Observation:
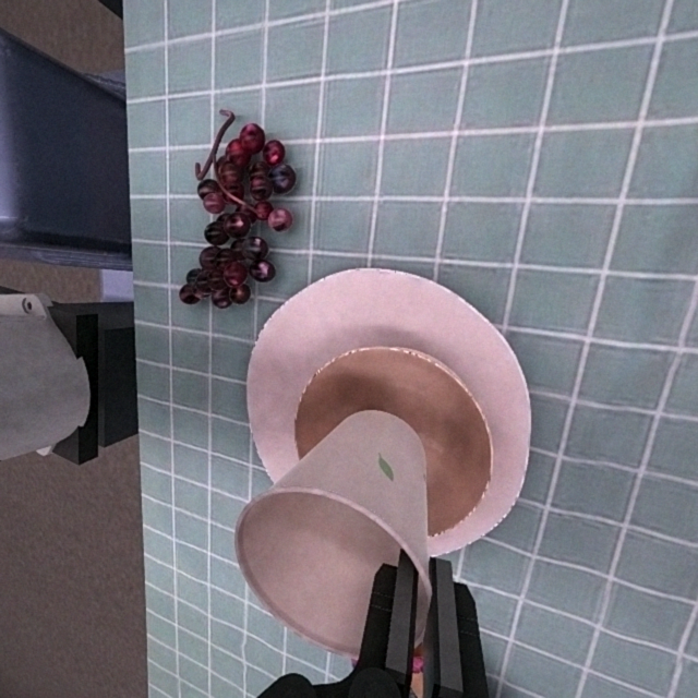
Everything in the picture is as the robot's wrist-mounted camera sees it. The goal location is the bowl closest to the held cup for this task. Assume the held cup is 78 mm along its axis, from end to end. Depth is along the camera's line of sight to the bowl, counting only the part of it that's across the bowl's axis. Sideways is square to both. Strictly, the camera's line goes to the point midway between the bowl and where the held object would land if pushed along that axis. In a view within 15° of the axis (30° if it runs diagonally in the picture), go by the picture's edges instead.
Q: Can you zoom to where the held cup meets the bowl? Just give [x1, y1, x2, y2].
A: [200, 230, 630, 660]
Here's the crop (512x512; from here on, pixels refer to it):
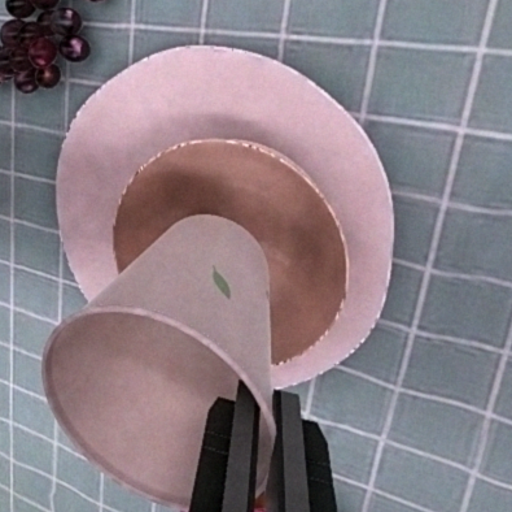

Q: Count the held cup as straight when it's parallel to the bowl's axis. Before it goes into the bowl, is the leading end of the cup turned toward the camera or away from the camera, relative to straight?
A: toward

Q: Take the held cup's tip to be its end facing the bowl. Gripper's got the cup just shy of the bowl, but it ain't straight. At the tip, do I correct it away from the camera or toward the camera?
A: Away

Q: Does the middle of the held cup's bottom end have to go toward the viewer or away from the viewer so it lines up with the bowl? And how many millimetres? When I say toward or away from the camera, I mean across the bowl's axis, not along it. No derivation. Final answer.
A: 0.3 mm away

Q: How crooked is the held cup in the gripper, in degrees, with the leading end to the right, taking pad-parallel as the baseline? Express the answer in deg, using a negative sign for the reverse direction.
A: 5
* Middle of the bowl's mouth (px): (218, 258)
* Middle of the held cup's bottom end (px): (213, 262)
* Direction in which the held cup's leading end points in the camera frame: [0.32, -0.29, 0.90]
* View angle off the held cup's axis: 37°
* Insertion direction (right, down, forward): [0.34, -0.16, 0.93]
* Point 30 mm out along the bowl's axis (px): (200, 289)
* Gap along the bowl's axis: 7.0 mm
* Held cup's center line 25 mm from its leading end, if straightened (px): (197, 290)
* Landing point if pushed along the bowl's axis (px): (216, 256)
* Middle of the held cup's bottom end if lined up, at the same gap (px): (214, 264)
